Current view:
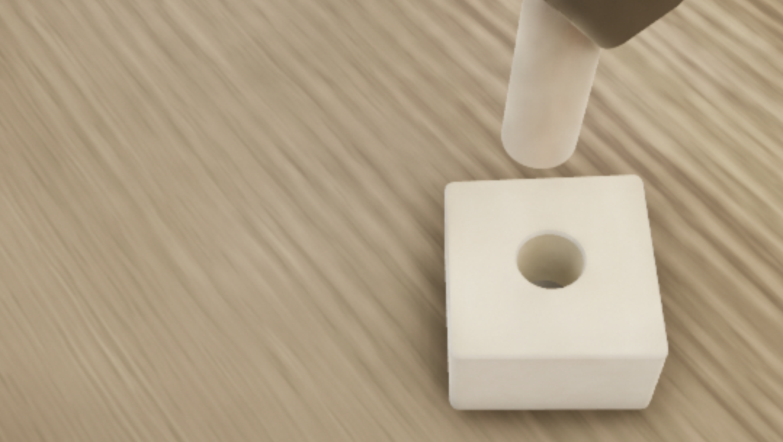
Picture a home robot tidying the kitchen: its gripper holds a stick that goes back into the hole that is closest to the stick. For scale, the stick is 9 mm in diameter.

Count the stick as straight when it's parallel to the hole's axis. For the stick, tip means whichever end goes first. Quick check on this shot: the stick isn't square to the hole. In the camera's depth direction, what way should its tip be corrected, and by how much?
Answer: Toward the camera, 2°
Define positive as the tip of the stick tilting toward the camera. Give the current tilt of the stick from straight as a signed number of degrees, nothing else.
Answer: -2
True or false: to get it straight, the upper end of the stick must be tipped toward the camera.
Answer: False
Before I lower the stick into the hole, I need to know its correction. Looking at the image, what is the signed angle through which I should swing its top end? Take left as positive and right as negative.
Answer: 4°
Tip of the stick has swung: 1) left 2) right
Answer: 1
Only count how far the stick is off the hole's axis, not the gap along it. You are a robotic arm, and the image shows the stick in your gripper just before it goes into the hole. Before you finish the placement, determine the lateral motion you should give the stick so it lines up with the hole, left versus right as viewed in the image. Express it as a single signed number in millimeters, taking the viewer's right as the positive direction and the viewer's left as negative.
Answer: +3.5 mm
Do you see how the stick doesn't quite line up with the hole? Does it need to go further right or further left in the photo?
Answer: It needs to go further right.
